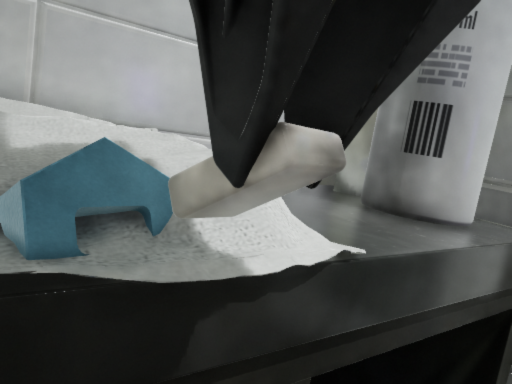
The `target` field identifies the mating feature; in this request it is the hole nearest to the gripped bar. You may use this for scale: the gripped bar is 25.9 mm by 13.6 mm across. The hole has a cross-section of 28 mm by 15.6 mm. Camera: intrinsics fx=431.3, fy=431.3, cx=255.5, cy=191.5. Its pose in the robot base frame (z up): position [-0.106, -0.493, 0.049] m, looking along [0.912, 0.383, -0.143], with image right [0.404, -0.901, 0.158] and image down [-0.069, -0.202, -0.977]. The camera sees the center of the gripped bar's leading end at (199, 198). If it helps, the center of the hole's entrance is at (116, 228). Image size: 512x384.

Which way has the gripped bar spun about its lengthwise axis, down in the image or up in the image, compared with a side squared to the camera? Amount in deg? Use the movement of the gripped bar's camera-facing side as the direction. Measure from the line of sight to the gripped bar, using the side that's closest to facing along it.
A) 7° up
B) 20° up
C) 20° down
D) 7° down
B
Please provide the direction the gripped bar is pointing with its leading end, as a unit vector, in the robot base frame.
[0.30, 0.82, -0.49]
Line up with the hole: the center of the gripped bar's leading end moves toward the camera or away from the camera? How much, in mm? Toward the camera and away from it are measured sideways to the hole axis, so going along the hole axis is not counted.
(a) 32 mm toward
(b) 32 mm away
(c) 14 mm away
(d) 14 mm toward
d
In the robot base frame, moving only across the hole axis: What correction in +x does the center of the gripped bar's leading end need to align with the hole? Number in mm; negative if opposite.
-13
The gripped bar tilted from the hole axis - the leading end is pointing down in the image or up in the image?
down
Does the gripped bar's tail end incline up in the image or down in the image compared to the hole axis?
up
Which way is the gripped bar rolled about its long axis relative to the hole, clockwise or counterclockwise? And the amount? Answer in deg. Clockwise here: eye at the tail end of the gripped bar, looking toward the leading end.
1° clockwise
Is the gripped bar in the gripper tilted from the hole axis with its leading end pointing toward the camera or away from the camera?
toward
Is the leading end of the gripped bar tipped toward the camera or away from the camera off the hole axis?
toward
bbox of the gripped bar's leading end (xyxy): [164, 178, 231, 219]
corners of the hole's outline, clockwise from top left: (73, 207), (149, 205), (154, 247), (78, 255)
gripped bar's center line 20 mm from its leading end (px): (242, 179)
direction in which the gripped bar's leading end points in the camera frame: [-0.69, 0.29, 0.66]
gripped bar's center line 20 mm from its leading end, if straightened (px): (241, 182)
